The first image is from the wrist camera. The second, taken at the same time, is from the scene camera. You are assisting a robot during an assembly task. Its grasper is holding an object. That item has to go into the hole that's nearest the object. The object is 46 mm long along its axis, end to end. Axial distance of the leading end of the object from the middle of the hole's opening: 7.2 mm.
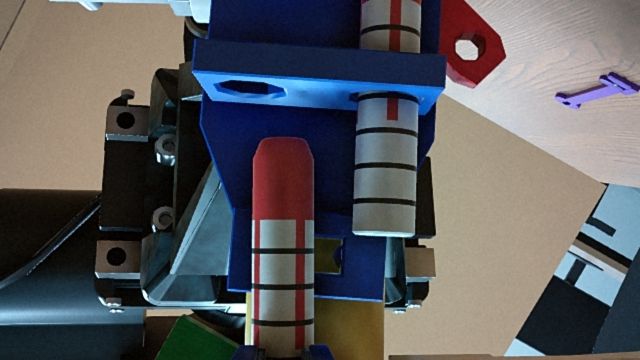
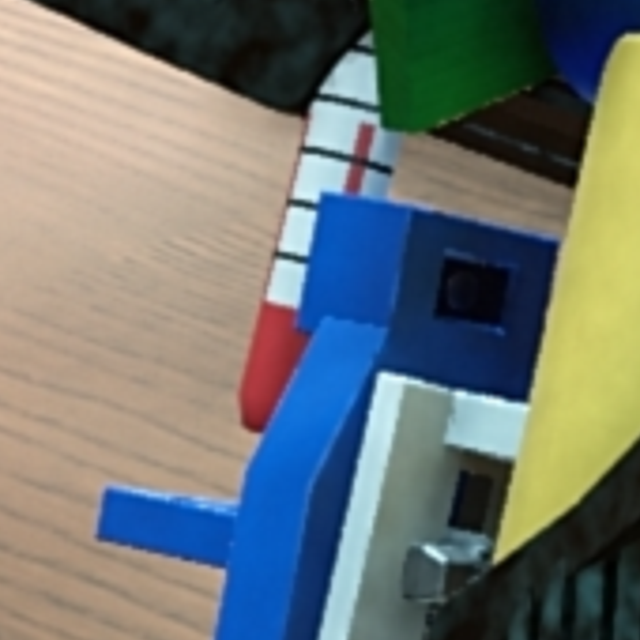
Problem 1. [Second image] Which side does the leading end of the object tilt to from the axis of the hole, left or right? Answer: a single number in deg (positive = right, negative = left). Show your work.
Leading end at [276, 438]
30 mm back along its center line: [355, 124]
If it were straight, that would be at [340, 120]
The difference has a component of 15.7 px right
At about 10.83 px/mm, that's 15.7 / 10.83 = 1.4 mm
Its tail end leans asin(1.4 / 30) = 3° that way, so its leading end points left
Answer: -3

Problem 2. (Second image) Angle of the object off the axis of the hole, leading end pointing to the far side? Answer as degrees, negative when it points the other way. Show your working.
If it were straight, the object would be seen about 89° from end-on
It's seen about 91° from end-on
Its tail end leans 91 - 89 = 2° to the far side, so its leading end points to the near side
Answer: -2

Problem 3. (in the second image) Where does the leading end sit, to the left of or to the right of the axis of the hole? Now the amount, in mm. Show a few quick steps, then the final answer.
Leading end at [276, 438], hole at [220, 507]
Gap along the axis ≈ 7.2 mm
Pushed straight in, it lands at [261, 514]
Its miss has a component of 41.3 px right
Scale that way ≈ 10.89 px/mm
Offset = 41.3 / 10.89 = 3.8 mm
Answer: right, 3.8 mm

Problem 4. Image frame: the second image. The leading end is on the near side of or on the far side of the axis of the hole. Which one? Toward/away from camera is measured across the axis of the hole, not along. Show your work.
The second image: leading end at [276, 438], hole at [220, 507]
The first image: leading end at [283, 139], hole at [251, 89]
Let g be the gap along the axis, d the offset away from the second image's camera, and s the offset to the right in the second image
s ≈ 3.8 mm
In the second image it looks 7.3 mm out along the axis: 1.0 g + 0.04 d = 7.3
In the first image it looks 5.3 mm across the axis (right is positive): 0.7 d + 0.71 s = 5.3
Solving: g = 7.2 mm, d = 3.7 mm
Answer: far side
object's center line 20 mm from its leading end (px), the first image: [282, 275]
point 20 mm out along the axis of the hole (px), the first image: [242, 223]
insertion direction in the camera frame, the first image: [0.06, -0.99, 0.11]
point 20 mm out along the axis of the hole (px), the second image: [263, 293]
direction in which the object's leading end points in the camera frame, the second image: [-0.24, 0.97, -0.02]
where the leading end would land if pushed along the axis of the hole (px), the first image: [286, 92]
